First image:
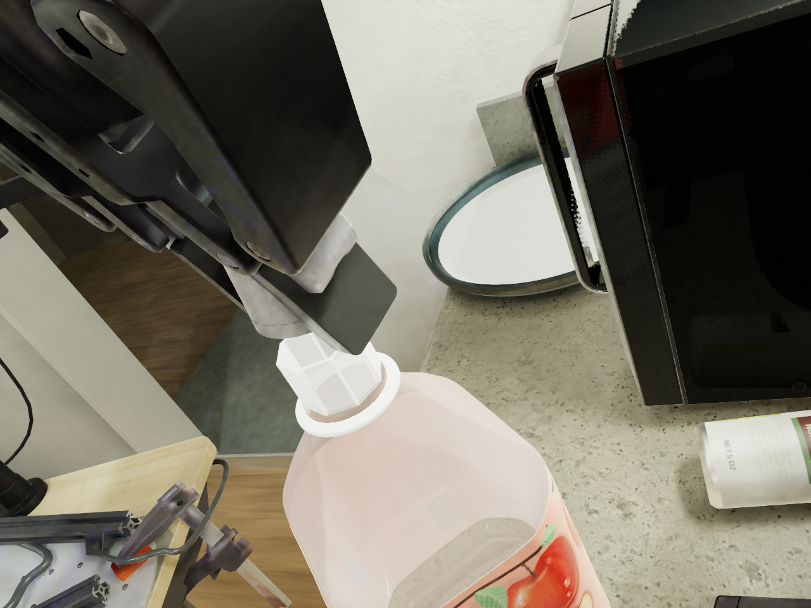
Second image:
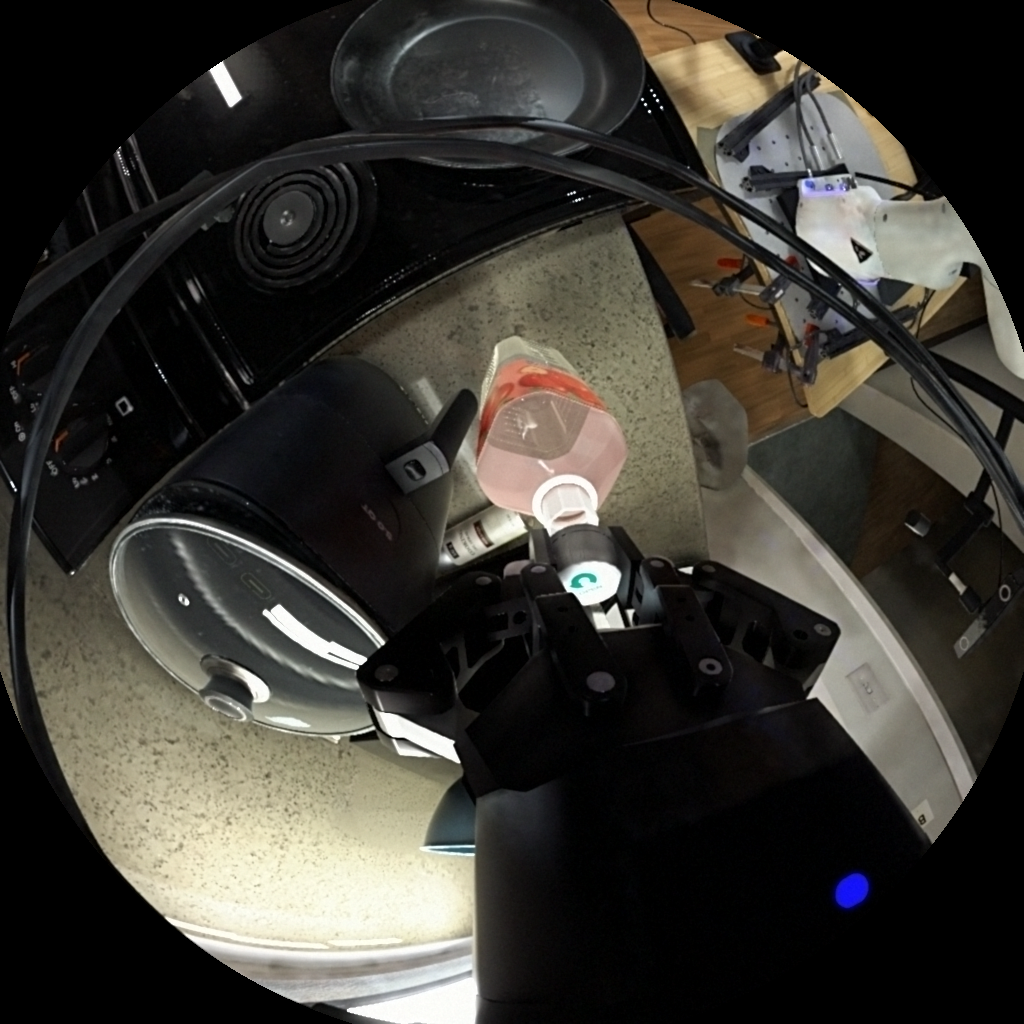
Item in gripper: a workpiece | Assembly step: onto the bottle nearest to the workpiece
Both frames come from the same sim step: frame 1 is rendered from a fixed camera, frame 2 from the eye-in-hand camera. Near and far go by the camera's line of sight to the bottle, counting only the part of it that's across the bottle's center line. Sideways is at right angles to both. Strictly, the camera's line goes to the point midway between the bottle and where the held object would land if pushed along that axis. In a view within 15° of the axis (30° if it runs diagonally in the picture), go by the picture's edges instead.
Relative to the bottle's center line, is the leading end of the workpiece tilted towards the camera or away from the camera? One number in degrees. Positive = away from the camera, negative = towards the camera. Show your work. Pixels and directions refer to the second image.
Leading end at [578, 549]
20 mm back along its center line: [585, 584]
If it were straight, that would be at [588, 580]
The difference has a component of 2.5 px away from the camera
At about 1.63 px/mm, that's 2.5 / 1.63 = 1.5 mm
Its tail end leans asin(1.5 / 20) = 4° that way, so its leading end points towards the camera
=> -4

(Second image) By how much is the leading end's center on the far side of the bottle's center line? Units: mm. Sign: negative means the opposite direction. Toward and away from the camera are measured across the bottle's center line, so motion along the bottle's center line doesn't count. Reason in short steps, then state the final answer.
The second image: leading end at [578, 549], bottle at [572, 529]
The first image: leading end at [309, 303], bottle at [316, 339]
Let g be the gap along the axis, d the offset away from the second image's camera, and s the offset to the right in the second image
s ≈ 0.0 mm
In the second image it looks 9.3 mm out along the axis: 0.64 g + 0.77 d = 9.3
In the first image it looks 3.5 mm across the axis (right is positive): 0.75 d - 0.67 s = 3.5
Solving: g = 8.9 mm, d = 4.7 mm
=> 4.7
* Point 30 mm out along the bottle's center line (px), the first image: [261, 251]
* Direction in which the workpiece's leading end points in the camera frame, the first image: [0.29, 0.81, 0.51]
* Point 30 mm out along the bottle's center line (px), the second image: [586, 575]
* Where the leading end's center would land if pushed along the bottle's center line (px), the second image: [575, 536]
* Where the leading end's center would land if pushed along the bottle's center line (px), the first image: [323, 327]

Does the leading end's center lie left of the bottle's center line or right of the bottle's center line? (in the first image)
Right

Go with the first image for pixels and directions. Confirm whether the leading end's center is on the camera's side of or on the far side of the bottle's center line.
Far side

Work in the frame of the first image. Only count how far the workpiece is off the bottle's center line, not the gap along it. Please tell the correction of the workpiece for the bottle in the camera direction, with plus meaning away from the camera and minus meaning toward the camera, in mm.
-3.2 mm
